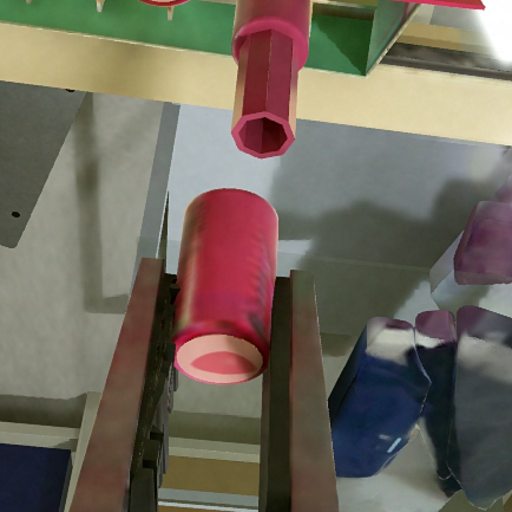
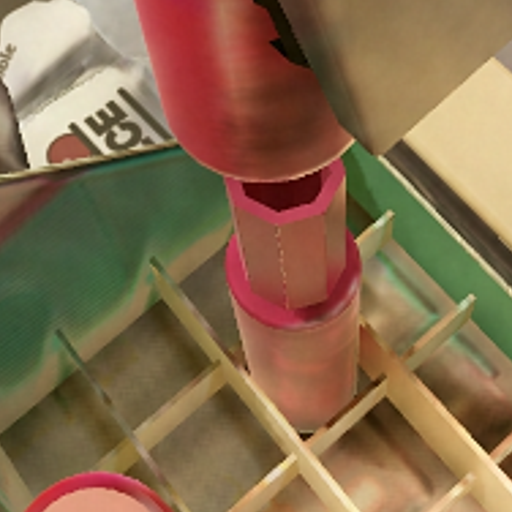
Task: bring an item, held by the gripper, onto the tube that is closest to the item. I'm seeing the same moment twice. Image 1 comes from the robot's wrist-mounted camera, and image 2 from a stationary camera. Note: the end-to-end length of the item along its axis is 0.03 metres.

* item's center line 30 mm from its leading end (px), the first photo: (219, 358)
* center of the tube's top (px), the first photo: (263, 135)
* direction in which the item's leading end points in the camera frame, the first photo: [0.02, -0.78, 0.62]
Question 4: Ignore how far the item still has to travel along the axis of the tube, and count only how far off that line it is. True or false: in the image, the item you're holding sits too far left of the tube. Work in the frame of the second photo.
True
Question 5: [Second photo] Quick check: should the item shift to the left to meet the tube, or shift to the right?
It should shift to the right.
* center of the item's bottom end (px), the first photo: (231, 219)
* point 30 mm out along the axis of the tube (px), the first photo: (254, 248)
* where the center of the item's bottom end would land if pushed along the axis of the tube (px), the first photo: (241, 118)
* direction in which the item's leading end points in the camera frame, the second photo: [0.19, 0.53, 0.83]
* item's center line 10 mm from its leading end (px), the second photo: (258, 22)
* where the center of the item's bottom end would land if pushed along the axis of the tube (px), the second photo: (281, 222)
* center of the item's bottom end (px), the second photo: (265, 91)
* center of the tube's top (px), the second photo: (282, 168)
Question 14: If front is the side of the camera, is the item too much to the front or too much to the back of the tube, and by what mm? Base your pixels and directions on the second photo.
Too much to the front, 6 mm.
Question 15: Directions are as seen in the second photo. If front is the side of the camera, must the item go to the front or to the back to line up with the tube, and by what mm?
To the back, 6 mm.
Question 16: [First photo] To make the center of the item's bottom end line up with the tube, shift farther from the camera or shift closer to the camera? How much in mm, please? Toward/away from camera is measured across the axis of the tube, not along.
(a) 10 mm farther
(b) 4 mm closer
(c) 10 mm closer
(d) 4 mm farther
d
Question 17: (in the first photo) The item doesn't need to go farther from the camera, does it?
Yes, it does.
